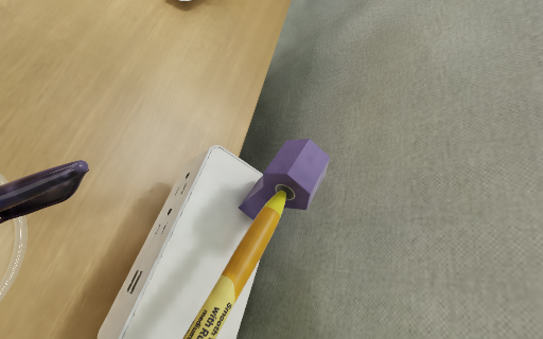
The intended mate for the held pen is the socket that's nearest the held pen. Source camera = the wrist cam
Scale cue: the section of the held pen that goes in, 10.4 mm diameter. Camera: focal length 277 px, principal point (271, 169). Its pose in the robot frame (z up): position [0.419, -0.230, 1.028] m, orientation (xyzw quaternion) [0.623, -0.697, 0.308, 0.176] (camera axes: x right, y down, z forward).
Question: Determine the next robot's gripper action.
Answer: Tilt the held pen's rear end 4° away from the camera, pivoting on its leading end. Move the held pen 0.08 cm right. Then guide it straight in.

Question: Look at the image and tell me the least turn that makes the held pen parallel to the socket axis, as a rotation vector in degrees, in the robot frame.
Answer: [-3, -3, 0]

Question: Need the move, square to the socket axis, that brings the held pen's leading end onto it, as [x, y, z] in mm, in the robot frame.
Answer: [-0.5, -0.4, 0.6]
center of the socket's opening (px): (285, 192)
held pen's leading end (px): (282, 192)
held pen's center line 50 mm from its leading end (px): (239, 270)
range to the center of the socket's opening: 15.8 cm
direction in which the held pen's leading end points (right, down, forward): [0.42, -0.65, 0.63]
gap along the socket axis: 0.09 cm
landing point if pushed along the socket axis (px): (283, 191)
